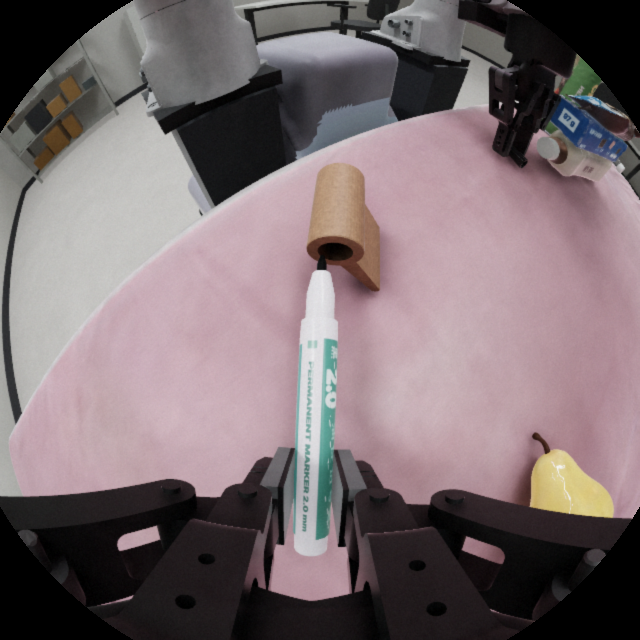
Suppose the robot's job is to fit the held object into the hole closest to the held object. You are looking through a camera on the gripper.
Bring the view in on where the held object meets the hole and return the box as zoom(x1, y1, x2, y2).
zoom(270, 220, 390, 340)
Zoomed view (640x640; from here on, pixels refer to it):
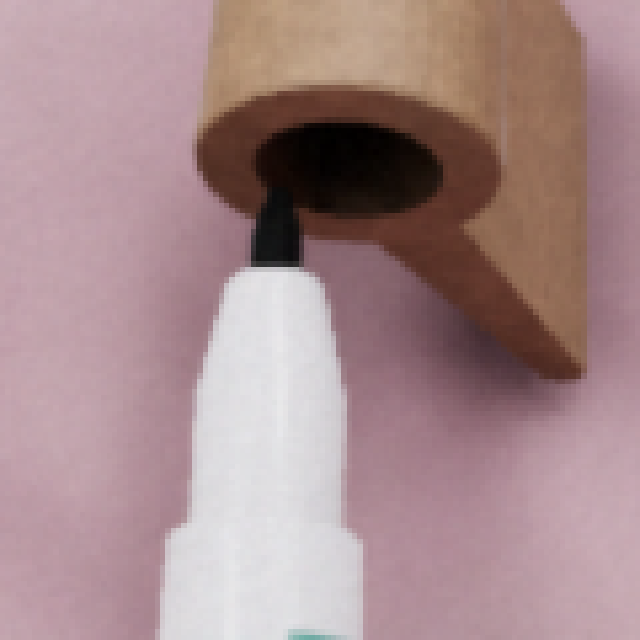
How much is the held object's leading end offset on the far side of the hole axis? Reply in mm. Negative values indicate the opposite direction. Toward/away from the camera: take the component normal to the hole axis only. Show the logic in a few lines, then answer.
Leading end at [278, 192], hole at [347, 171]
Gap along the axis ≈ 1.3 mm
Pushed straight in, it lands at [280, 179]
Its miss has a component of 14.0 px further from the camera
Scale that way ≈ 5.86 px/mm
Offset = 14.0 / 5.86 = 2.4 mm
=> 2.4
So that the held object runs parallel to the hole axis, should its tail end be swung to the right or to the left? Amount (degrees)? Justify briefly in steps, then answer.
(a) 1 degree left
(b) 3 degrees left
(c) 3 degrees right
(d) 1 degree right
Leading end at [278, 192]
30 mm back along its center line: [265, 528]
If it were straight, that would be at [244, 527]
The difference has a component of 20.7 px to the right
At about 12.78 px/mm, that's 20.7 / 12.78 = 1.6 mm
Its tail end leans asin(1.6 / 30) = 3° that way, so its leading end points to the left
=> b
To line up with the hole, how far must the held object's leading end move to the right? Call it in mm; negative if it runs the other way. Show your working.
Leading end at [278, 192], hole at [347, 171]
Gap along the axis ≈ 1.3 mm
Pushed straight in, it lands at [280, 179]
Its miss has a component of 66.7 px to the left
Scale that way ≈ 11.7 px/mm
Offset = 66.7 / 11.7 = 5.7 mm
=> 5.7
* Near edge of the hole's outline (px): [354, 121]
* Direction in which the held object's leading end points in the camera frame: [0.04, -0.96, 0.26]
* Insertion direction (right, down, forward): [0.09, -0.96, 0.26]
